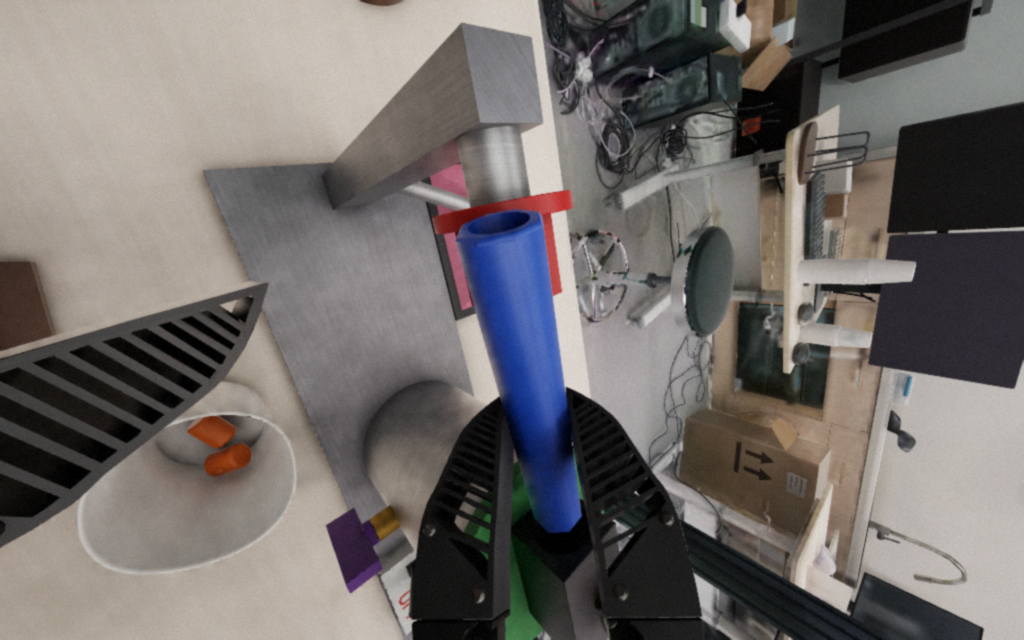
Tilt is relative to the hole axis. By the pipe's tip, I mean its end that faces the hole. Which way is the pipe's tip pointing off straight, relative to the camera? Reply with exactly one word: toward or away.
away

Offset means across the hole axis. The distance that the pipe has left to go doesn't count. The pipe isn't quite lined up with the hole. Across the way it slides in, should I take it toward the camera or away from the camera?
away
